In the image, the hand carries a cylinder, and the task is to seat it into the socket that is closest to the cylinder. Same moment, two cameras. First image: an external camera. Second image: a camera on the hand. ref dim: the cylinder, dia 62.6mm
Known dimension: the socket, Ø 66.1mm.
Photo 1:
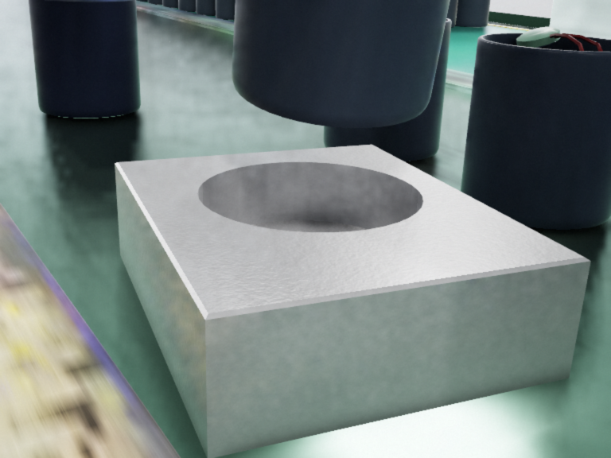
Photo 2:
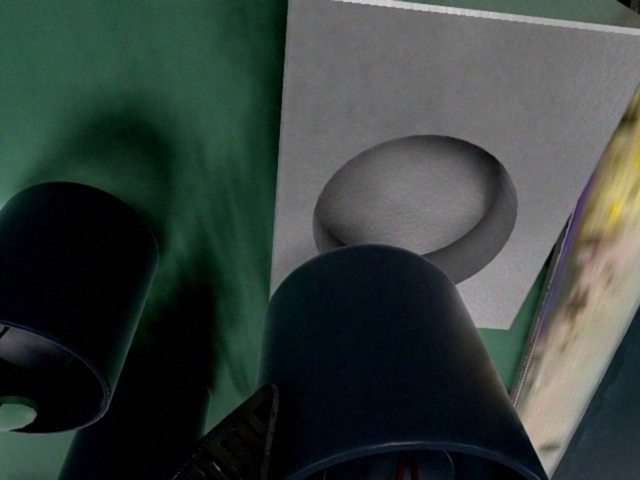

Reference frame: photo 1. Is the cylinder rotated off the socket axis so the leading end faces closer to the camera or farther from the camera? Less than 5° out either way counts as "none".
farther

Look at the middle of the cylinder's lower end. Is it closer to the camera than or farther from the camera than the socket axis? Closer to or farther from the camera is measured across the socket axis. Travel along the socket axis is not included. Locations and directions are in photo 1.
farther

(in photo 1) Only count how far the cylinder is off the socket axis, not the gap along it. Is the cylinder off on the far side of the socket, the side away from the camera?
Yes

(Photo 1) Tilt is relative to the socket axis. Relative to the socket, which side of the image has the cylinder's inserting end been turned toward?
Left

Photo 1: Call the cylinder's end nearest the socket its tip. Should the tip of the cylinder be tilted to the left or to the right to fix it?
The tip should be tilted to the right.
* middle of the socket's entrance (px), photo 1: (310, 192)
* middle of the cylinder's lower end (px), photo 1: (330, 90)
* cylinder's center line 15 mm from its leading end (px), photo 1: (336, 44)
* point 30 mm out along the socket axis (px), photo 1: (314, 90)
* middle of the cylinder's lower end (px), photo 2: (363, 327)
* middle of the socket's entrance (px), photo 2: (413, 225)
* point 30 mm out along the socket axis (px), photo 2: (429, 291)
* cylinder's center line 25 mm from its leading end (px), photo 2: (373, 386)
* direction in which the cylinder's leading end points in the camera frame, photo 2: [-0.03, -0.48, 0.87]
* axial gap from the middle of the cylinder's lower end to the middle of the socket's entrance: 26 mm
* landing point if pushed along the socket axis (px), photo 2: (357, 271)
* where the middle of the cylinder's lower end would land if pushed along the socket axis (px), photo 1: (326, 168)
